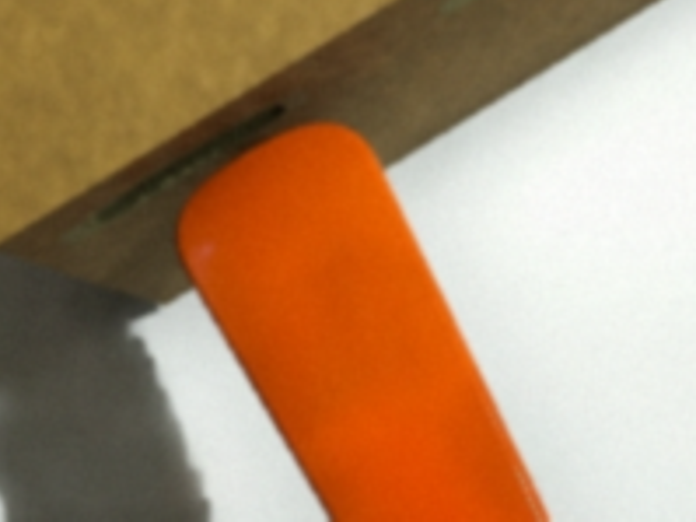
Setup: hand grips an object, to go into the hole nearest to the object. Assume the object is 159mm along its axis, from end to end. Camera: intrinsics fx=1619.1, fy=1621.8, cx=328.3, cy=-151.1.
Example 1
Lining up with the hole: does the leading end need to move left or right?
left
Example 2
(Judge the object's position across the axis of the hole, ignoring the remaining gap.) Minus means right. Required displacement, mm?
6.6 mm
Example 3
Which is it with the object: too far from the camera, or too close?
Too far from the camera, 3.2 mm.
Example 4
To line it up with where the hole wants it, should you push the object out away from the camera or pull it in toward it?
Pull in
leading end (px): (248, 152)
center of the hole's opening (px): (183, 166)
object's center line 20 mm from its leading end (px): (339, 325)
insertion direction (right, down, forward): [-0.49, -0.78, 0.39]
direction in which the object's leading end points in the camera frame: [-0.47, -0.79, 0.39]
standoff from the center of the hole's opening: 1.2 mm
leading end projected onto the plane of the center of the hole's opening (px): (243, 142)
